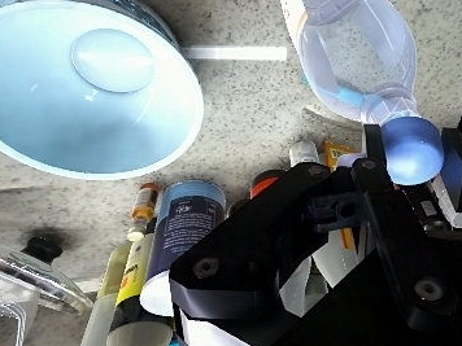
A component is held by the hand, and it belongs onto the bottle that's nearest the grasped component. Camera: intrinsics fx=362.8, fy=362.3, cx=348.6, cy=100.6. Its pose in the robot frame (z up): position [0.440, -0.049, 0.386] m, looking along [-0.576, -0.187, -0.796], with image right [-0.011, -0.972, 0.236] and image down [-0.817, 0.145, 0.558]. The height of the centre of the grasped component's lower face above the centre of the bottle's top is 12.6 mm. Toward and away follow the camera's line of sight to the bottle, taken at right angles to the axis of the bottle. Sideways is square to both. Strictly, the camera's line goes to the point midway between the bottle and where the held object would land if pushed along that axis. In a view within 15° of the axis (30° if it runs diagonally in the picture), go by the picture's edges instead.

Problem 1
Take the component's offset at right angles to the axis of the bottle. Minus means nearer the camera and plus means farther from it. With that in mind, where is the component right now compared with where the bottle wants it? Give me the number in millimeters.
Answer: -3.1 mm

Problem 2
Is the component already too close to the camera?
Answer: Yes

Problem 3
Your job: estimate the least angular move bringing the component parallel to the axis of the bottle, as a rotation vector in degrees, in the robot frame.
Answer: [15, 2, 0]

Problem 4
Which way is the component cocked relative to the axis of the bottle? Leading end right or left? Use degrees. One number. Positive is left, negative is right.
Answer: -14

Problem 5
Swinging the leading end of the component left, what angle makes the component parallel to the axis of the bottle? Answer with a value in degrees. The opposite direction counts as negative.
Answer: 14

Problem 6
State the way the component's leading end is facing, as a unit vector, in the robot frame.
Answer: [0.03, -0.26, -0.97]

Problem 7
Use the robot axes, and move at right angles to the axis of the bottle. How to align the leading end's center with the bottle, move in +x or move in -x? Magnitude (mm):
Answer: -x, 3.1 mm
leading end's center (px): (406, 141)
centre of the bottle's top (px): (398, 129)
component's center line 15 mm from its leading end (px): (410, 164)
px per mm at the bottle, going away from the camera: 1.4
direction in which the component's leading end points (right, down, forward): [0.02, -0.60, 0.80]
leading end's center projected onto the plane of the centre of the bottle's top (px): (398, 125)
